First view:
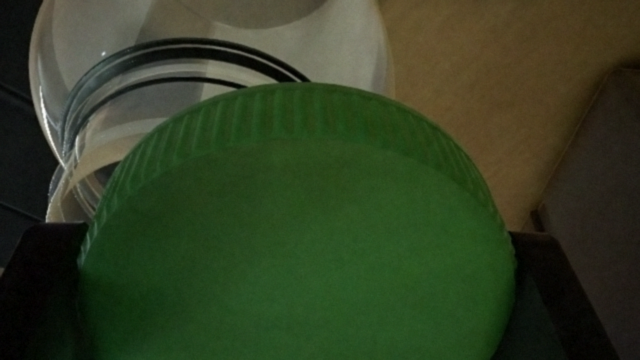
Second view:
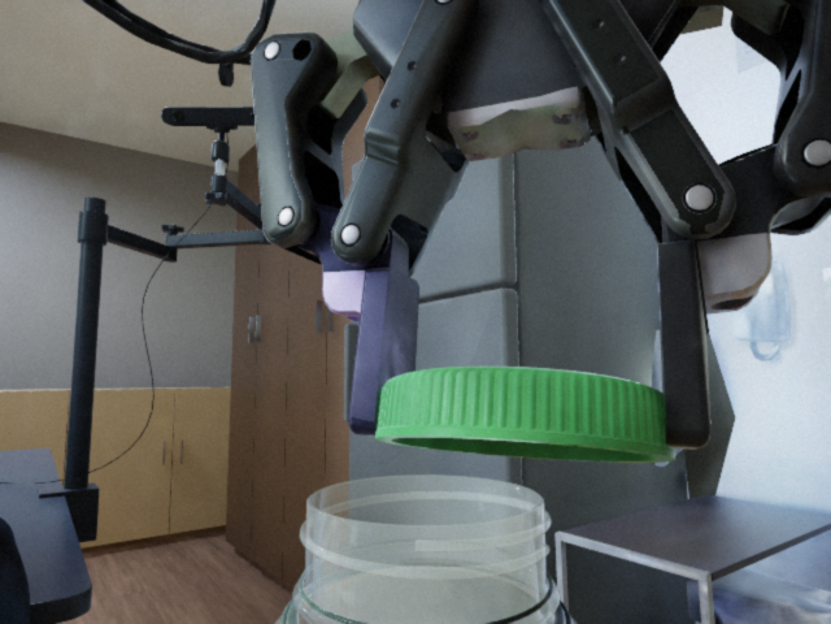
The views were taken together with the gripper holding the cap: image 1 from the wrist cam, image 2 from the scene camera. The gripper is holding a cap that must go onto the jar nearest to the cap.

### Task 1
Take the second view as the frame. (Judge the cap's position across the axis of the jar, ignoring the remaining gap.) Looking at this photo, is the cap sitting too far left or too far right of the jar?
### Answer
It's sitting too far right.

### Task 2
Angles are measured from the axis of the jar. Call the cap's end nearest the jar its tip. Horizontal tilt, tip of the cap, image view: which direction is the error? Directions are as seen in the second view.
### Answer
Left

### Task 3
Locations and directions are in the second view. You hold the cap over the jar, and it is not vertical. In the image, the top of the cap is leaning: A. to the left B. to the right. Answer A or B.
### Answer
B

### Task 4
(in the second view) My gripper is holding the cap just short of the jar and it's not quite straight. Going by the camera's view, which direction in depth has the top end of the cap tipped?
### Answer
Away from the camera

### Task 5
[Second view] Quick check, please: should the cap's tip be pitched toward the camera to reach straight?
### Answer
No

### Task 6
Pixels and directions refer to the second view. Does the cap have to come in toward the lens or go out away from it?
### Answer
in

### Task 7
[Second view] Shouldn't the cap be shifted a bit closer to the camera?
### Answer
Yes
